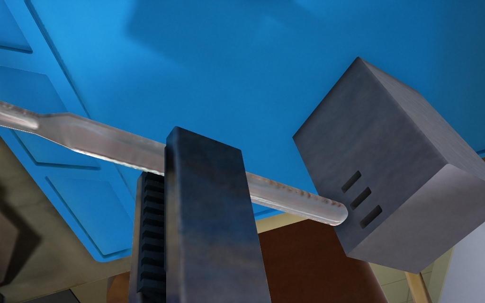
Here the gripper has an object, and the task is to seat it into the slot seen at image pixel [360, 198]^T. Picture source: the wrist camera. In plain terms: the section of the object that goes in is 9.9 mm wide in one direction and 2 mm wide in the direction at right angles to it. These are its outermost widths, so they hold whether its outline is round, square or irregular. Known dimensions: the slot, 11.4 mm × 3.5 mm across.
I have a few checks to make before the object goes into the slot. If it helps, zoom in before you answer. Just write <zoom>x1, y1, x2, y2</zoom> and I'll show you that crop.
<zoom>260, 150, 380, 270</zoom>
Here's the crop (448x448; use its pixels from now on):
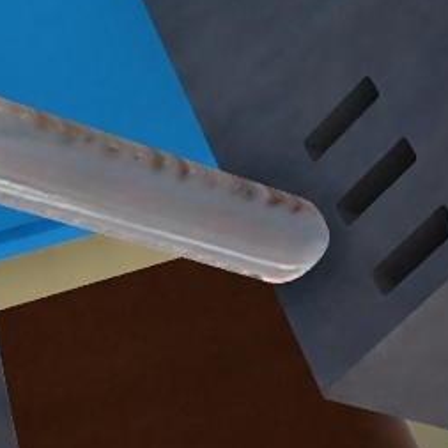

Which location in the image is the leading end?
(317, 253)

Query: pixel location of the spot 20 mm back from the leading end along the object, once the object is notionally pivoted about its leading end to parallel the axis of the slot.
(176, 209)

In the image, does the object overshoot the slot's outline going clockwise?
No.

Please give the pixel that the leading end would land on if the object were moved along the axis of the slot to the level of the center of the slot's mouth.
(336, 259)

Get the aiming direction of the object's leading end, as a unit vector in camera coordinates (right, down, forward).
[0.82, 0.30, 0.48]

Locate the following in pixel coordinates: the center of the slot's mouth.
(375, 182)

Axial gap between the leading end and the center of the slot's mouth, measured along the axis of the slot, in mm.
3 mm

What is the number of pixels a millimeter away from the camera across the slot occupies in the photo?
6.9

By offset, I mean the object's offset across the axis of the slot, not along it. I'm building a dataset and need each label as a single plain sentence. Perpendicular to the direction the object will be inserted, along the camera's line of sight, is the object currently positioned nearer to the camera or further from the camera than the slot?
It is positioned further from the camera.

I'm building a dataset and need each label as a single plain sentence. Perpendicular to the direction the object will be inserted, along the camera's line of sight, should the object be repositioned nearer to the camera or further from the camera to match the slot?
It should be repositioned nearer to the camera.
